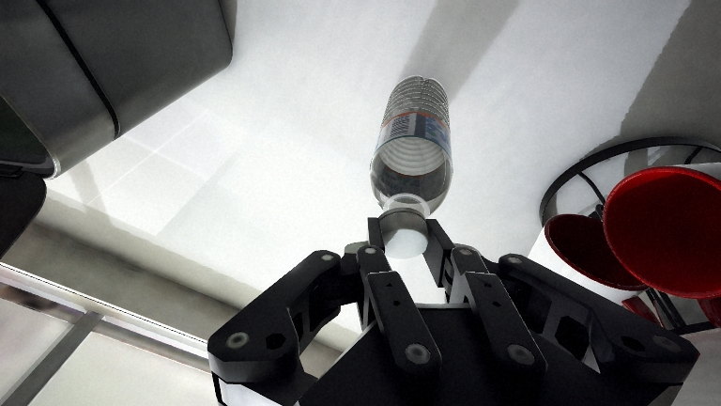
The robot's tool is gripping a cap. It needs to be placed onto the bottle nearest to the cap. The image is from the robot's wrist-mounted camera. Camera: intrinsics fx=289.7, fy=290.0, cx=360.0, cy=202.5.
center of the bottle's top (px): (406,212)
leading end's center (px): (400,225)
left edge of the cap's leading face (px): (375,225)
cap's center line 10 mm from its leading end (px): (402,238)
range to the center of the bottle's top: 20.4 cm
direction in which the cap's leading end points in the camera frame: [0.02, -0.68, 0.73]
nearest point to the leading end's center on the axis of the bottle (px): (402,242)
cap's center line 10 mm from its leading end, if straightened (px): (399,238)
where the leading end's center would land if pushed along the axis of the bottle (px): (404,195)

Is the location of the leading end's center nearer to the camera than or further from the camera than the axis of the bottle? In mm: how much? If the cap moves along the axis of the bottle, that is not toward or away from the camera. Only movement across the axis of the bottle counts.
nearer, 15.0 mm

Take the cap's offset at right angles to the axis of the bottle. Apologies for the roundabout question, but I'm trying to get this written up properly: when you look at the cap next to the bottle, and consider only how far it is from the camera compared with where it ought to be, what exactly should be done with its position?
Move it farther from the camera

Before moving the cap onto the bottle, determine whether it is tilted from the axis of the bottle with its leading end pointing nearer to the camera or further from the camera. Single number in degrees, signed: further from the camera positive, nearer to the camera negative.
0

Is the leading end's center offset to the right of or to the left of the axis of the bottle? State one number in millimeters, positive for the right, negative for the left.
-2.4

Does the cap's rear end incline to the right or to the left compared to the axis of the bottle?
right

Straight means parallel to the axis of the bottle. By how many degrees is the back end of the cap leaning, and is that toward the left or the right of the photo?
10°, toward the right.
